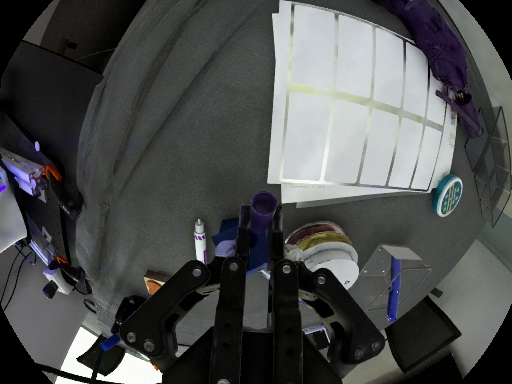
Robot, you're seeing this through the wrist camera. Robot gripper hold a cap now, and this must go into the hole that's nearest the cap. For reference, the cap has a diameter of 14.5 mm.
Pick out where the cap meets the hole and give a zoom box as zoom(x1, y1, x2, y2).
zoom(200, 150, 310, 260)
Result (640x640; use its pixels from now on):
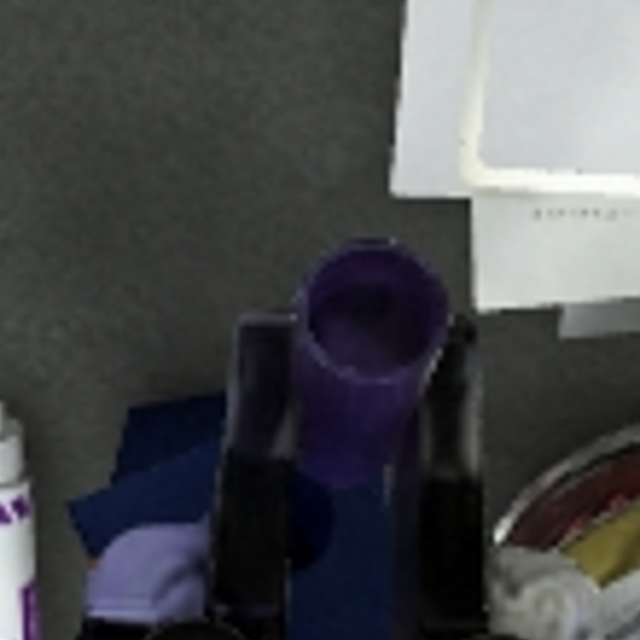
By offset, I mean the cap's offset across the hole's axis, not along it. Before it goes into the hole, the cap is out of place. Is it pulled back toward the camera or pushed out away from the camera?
Pushed out
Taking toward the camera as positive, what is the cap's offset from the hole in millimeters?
-4.6 mm
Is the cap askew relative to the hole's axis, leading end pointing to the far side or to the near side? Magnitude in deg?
far side, 8.4°
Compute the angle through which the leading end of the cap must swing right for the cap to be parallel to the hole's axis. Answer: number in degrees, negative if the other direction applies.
-1.3
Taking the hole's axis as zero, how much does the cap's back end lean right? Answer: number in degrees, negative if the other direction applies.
-1.3
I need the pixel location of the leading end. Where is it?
(342, 432)
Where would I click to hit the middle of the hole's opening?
(278, 519)
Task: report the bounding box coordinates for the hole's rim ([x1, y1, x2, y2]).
[221, 466, 334, 573]
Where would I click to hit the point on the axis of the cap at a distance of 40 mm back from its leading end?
(368, 327)
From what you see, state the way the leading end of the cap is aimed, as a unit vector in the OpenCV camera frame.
[-0.05, 0.40, 0.91]
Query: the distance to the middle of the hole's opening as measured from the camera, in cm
16.8 cm
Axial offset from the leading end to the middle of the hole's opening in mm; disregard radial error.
Can't tell exactly from this far: probably 21 to 38 mm. A closer look would help.
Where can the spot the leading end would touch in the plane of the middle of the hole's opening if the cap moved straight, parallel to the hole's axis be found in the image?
(320, 500)
